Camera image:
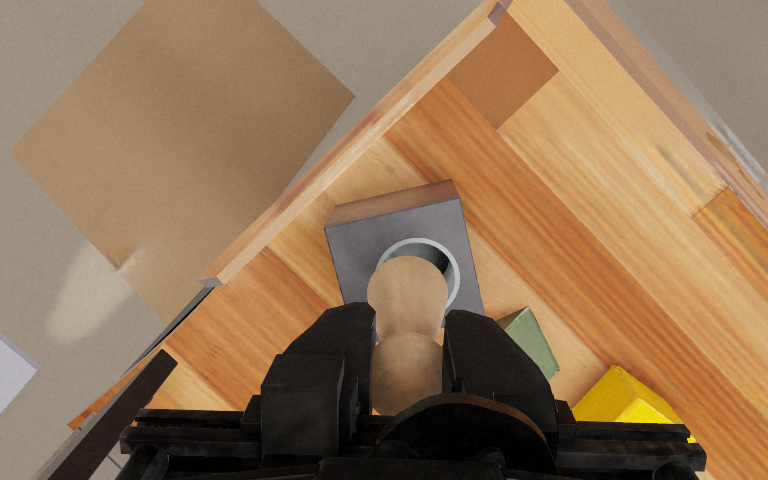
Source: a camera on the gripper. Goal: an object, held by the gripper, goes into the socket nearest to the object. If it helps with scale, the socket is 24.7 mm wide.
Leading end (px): (407, 293)
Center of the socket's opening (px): (417, 279)
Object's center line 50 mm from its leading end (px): (408, 376)
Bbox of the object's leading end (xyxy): [367, 255, 447, 330]
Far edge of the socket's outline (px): (418, 315)
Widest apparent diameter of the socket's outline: 76 px
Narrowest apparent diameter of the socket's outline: 72 px
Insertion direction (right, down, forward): [0.03, -0.24, 0.97]
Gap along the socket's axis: 21.7 mm
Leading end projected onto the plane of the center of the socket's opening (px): (407, 272)
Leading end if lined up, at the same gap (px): (418, 301)

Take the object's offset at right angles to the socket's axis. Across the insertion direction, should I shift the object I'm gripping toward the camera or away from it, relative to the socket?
I should shift it away from the camera.

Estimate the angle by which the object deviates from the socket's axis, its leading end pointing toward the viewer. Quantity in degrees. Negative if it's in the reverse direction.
+2.9

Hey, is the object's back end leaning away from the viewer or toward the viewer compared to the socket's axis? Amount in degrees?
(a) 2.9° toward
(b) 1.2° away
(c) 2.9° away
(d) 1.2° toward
c

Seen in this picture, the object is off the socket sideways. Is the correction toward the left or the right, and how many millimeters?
Toward the right, 3.2 mm

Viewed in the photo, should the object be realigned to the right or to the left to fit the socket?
Right
